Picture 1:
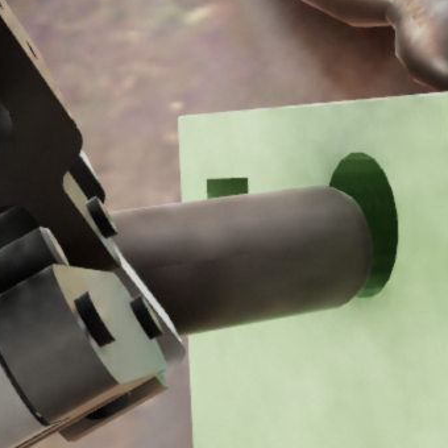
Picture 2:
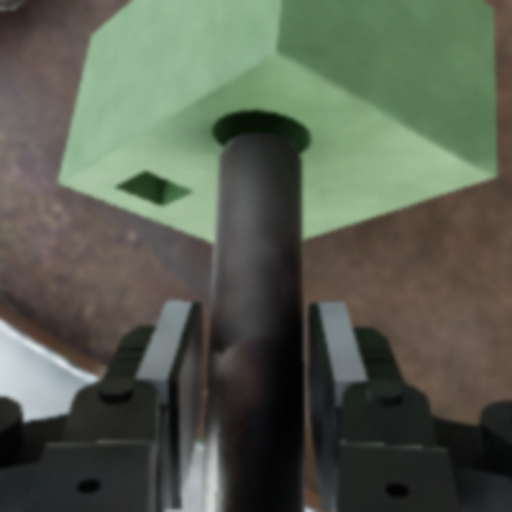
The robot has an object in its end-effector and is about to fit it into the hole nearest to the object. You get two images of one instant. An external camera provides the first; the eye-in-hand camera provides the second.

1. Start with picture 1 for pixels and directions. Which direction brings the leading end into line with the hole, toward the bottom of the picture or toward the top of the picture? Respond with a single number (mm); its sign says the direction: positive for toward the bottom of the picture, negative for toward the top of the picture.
-2.4
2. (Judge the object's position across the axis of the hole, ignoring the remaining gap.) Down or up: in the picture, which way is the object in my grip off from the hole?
down
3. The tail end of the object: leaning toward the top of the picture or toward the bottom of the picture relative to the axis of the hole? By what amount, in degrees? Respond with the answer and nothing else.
4.3° down
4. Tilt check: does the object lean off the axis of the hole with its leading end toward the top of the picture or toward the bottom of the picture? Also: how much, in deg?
4.3° up
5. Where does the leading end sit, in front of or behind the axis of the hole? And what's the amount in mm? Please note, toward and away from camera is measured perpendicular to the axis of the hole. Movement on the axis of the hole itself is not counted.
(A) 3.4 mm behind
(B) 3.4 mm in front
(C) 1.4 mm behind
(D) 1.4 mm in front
A
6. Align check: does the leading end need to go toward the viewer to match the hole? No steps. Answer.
yes
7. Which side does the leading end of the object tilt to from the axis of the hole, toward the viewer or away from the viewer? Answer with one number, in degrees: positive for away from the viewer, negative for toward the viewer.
2.1
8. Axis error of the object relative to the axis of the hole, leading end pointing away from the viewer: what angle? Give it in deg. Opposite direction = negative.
2.1
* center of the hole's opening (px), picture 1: (360, 225)
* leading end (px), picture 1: (344, 243)
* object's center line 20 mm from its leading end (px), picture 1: (223, 262)
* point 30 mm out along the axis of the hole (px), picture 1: (170, 237)
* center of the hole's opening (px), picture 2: (261, 136)
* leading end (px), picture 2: (260, 149)
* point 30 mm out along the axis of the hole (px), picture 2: (245, 271)
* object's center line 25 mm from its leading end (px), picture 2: (258, 260)
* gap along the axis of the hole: 0.9 mm
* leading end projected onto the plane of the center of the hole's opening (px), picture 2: (261, 145)
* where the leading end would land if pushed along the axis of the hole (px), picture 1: (349, 243)
